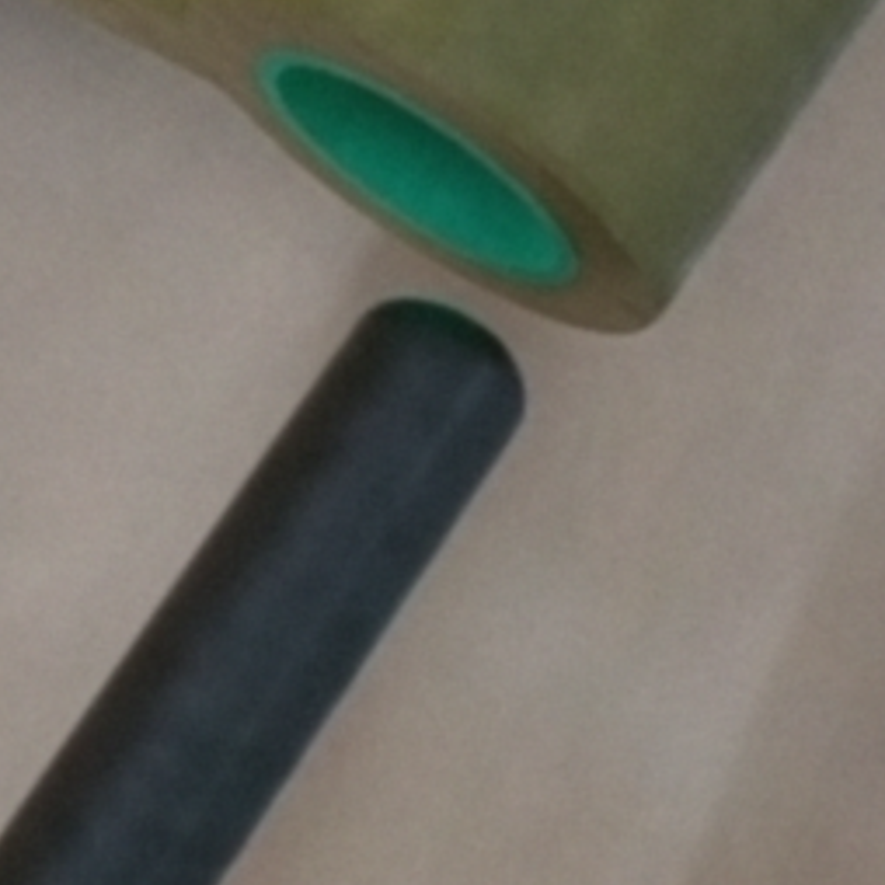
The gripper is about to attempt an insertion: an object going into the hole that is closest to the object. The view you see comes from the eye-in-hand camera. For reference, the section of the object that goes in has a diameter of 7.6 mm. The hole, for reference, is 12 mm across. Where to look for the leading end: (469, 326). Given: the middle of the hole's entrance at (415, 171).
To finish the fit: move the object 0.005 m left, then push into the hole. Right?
Not yet. Tilt the object's back end 8° to the far side, pivoting on its leading end. Then make that move, and guide it straight in.
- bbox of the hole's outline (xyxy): [276, 66, 557, 270]
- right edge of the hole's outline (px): (554, 266)
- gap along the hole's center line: 0.003 m
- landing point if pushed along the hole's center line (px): (519, 254)
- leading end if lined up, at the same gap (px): (364, 244)
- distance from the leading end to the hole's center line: 0.005 m
